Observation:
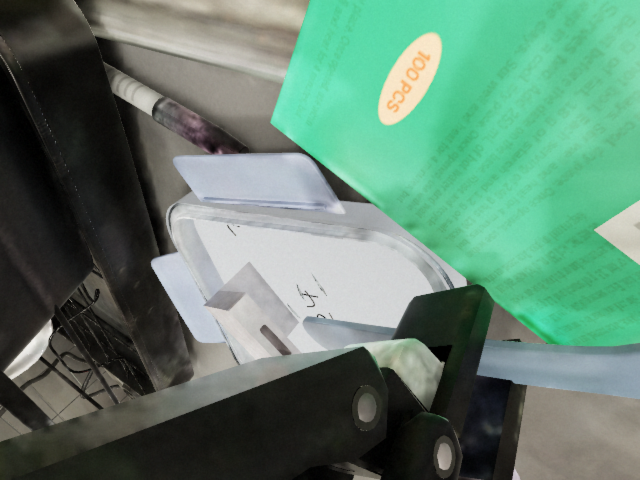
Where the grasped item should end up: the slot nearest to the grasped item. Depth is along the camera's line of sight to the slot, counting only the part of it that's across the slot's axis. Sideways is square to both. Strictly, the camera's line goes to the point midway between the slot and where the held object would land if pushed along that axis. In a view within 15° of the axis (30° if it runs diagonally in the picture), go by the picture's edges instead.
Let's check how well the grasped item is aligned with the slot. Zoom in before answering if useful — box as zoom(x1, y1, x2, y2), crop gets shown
zoom(230, 230, 420, 420)
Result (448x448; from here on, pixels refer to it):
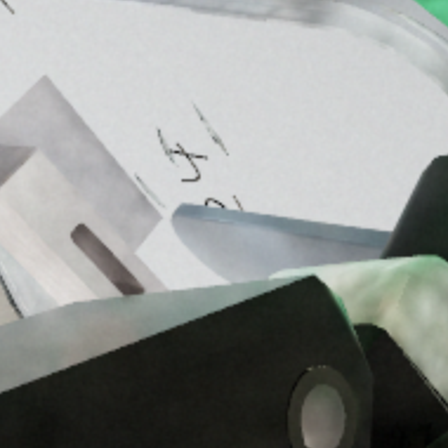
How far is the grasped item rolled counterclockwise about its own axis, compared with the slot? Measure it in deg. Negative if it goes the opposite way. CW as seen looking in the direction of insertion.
+2
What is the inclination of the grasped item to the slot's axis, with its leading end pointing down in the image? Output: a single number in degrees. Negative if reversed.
+4
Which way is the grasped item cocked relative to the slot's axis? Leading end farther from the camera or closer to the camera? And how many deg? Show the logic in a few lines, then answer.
If it were straight, the grasped item would be seen about 27° from end-on
It's seen about 33° from end-on
Its tail end leans 33 - 27 = 6° farther from the camera, so its leading end points closer to the camera
=> Closer, 6°
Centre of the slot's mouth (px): [108, 263]
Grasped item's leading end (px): [191, 243]
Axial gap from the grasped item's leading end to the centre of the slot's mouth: 31.6 mm
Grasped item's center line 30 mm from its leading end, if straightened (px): [290, 267]
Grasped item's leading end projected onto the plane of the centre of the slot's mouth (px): [116, 226]
